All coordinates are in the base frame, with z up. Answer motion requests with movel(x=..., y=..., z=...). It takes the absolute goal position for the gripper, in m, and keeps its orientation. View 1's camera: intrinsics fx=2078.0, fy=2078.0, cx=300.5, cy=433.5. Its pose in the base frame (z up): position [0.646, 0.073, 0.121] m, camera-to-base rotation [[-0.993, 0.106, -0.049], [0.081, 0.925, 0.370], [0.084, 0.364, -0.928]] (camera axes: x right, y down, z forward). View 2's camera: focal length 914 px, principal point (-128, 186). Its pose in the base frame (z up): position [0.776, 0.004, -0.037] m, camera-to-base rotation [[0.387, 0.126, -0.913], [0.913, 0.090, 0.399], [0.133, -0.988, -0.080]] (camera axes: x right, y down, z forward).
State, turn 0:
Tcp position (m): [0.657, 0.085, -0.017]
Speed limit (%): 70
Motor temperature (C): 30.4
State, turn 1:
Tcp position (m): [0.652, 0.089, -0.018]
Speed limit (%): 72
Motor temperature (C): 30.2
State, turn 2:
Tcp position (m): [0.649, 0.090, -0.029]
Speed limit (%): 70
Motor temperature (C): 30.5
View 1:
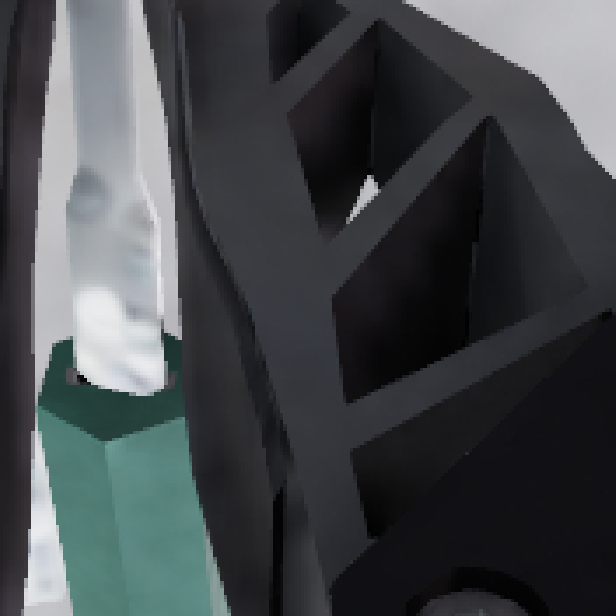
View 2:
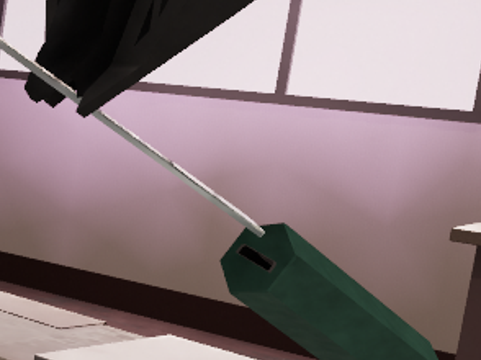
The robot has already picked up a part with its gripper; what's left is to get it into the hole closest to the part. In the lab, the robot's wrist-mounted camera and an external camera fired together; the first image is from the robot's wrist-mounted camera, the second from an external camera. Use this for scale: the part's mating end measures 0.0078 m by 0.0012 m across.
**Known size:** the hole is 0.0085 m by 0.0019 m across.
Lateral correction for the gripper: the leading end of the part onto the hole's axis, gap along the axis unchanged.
movel(x=0.649, y=0.088, z=-0.033)
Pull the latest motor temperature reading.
30.5 C
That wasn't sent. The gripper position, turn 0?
[0.657, 0.085, -0.017]
